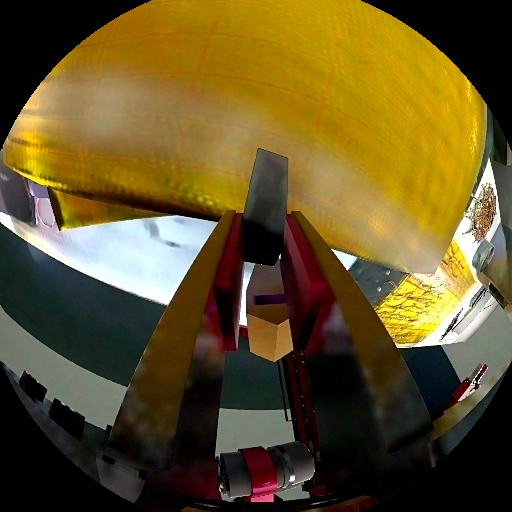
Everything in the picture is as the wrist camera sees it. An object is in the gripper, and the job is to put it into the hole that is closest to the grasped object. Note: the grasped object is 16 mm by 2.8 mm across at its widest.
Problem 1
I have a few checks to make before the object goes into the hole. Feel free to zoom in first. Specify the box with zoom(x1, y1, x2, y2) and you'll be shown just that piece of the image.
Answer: zoom(110, 50, 410, 350)
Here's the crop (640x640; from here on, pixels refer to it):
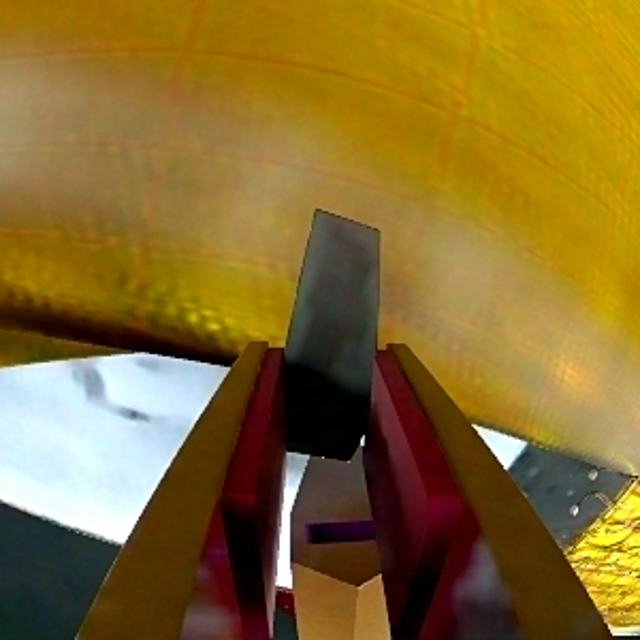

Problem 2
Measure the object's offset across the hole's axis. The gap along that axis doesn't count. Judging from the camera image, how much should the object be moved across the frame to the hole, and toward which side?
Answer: 5 mm toward the right

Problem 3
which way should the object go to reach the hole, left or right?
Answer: right

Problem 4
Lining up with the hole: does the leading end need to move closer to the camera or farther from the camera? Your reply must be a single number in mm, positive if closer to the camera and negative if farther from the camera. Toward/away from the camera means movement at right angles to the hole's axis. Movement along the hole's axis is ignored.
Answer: -8

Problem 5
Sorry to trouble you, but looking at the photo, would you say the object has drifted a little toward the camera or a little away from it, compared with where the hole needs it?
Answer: toward

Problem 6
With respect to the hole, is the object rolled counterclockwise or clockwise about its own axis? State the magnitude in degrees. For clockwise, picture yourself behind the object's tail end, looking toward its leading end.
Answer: 1° clockwise

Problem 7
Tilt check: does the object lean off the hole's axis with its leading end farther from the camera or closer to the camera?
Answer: Closer

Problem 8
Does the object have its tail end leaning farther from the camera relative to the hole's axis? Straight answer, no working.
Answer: Yes

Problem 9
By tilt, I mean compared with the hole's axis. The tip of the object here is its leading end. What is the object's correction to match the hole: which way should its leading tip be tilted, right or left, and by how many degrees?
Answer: Right, 4 degrees

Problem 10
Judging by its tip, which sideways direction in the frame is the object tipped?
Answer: Left
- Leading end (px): x=325, y=458
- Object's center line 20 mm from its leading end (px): x=332, y=355
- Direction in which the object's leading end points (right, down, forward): [-0.04, 0.87, 0.50]
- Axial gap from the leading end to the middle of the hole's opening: 29 mm
